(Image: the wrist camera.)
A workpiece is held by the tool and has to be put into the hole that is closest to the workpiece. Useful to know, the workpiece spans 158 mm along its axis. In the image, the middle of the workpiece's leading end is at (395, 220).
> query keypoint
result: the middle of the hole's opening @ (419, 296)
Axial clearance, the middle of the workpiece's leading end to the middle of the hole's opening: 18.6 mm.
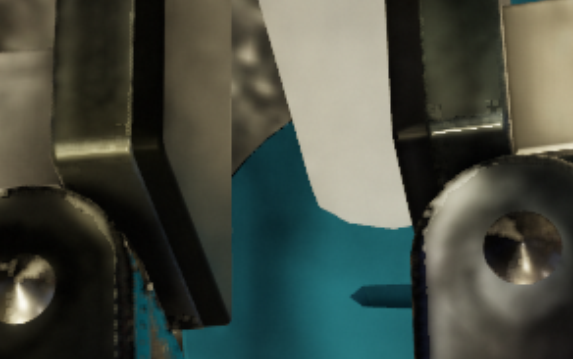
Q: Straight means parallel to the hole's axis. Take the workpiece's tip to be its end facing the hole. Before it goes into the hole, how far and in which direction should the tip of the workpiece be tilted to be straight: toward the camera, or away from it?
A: 5.0° toward the camera
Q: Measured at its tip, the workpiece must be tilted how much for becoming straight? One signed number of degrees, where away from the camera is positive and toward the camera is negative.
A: -5.0°
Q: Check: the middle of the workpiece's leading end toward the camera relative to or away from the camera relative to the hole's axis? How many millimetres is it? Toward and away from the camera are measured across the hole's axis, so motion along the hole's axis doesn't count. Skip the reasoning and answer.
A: 0.4 mm away
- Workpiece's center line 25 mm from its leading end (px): (362, 129)
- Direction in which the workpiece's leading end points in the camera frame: [0.12, 0.42, 0.90]
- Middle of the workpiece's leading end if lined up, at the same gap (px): (395, 224)
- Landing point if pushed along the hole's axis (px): (418, 292)
